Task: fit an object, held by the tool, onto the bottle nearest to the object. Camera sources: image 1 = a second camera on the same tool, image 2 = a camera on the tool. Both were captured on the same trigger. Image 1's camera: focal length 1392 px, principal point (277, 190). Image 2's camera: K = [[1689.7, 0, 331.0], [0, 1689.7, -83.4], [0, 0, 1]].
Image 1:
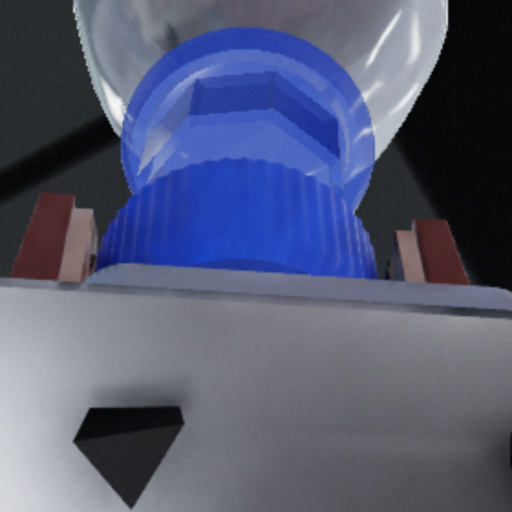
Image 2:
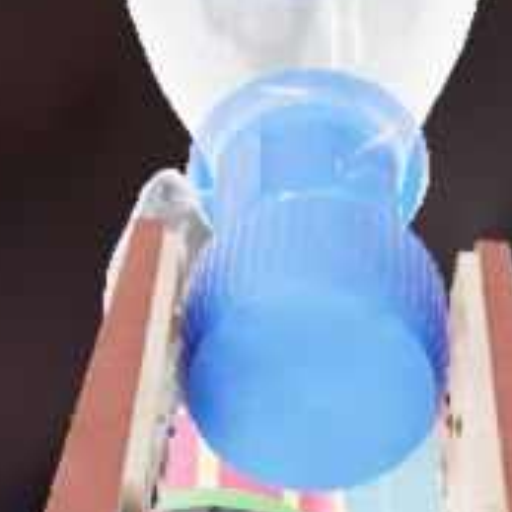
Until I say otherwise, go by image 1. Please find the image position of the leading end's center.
(236, 278)

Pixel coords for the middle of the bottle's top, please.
(242, 206)

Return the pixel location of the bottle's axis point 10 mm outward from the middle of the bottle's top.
(239, 245)

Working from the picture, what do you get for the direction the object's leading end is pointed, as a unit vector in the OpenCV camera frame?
[-0.03, -0.52, 0.85]

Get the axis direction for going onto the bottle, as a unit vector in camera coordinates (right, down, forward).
[0.02, -0.42, 0.91]

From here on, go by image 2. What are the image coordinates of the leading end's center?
(315, 305)

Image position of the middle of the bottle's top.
(311, 255)

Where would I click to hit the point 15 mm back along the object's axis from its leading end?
(311, 389)

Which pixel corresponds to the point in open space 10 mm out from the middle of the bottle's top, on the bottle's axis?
(313, 312)

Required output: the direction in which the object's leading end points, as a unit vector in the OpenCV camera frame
[0.02, -0.40, 0.92]

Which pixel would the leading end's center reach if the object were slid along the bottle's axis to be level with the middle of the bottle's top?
(313, 236)

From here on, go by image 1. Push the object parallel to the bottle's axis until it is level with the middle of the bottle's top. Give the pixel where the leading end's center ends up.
(240, 229)

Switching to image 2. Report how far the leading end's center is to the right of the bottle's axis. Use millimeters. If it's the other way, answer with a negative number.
0.3

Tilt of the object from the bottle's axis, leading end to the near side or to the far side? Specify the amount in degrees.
far side, 6.8°

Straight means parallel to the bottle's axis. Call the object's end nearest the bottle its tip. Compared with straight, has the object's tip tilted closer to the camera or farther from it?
Farther from the camera.

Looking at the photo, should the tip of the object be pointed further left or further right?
It should be pointed further left.

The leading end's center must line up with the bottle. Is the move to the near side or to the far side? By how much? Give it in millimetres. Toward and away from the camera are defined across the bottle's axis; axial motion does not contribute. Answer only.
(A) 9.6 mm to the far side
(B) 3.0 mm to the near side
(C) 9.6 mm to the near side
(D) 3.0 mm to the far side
D
